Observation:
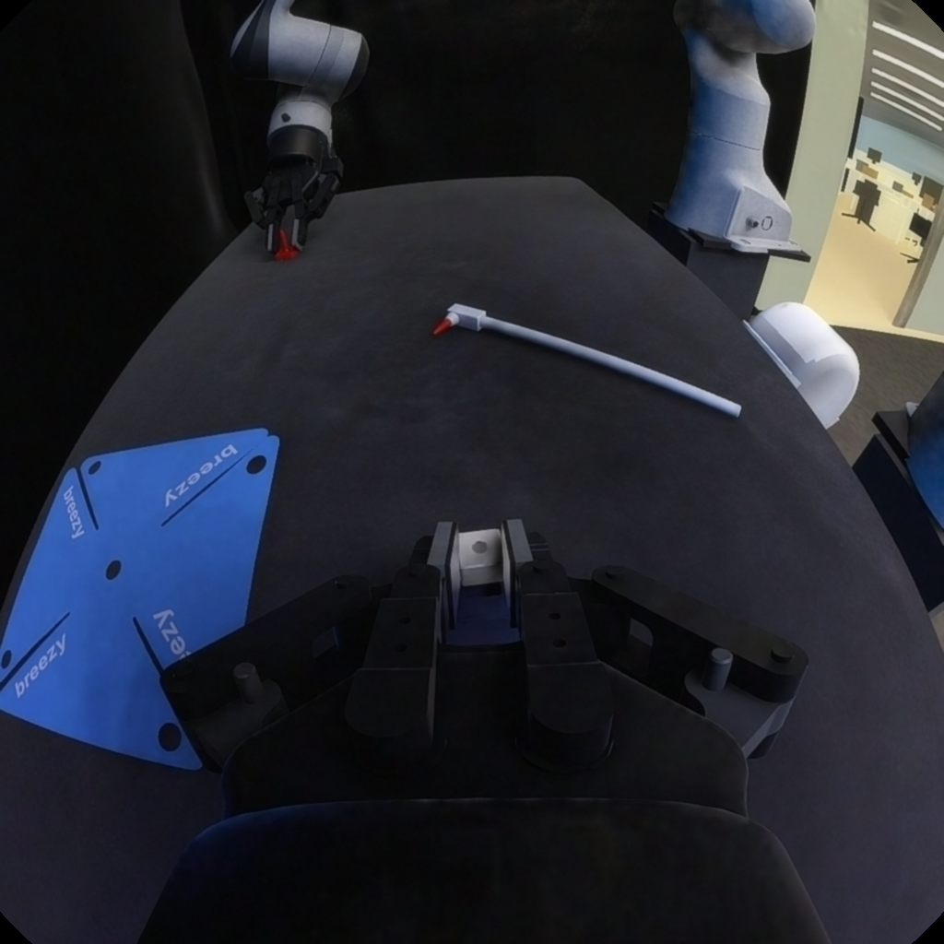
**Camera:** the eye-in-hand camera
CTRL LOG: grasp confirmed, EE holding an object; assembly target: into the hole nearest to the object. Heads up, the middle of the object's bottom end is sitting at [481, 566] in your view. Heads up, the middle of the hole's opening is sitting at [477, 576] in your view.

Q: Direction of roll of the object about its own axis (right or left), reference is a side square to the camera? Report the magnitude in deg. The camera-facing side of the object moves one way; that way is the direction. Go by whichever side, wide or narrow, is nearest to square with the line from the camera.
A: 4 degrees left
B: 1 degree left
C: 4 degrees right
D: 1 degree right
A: C

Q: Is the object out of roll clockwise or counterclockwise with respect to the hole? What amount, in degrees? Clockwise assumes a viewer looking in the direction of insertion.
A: 5 degrees counterclockwise

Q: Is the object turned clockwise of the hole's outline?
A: No.

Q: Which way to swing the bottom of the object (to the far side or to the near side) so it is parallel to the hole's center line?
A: far side

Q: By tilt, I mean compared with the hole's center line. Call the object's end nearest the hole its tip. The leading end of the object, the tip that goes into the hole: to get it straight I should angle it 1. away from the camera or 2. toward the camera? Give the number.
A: 1

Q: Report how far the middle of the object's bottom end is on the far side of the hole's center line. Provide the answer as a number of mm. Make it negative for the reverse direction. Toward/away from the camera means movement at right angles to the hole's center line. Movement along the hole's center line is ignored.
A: 2.7

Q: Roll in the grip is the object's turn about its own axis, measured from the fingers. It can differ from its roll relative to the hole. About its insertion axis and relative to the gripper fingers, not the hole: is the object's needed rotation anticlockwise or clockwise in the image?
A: clockwise

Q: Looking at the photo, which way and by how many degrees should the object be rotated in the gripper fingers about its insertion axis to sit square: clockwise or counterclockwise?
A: clockwise, 6°

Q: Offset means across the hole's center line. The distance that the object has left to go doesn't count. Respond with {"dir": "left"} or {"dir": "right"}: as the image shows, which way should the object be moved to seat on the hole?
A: {"dir": "left"}

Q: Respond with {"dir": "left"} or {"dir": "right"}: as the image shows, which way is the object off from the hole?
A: {"dir": "right"}

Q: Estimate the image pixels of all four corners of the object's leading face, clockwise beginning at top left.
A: [457, 552], [499, 547], [506, 581], [461, 587]

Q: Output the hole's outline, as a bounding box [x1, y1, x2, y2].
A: [454, 555, 502, 597]

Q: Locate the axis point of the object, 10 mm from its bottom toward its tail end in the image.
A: [480, 550]

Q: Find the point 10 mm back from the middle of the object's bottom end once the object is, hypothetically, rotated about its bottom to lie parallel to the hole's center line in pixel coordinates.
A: [480, 553]

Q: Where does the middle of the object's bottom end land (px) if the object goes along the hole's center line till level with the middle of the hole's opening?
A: [481, 569]
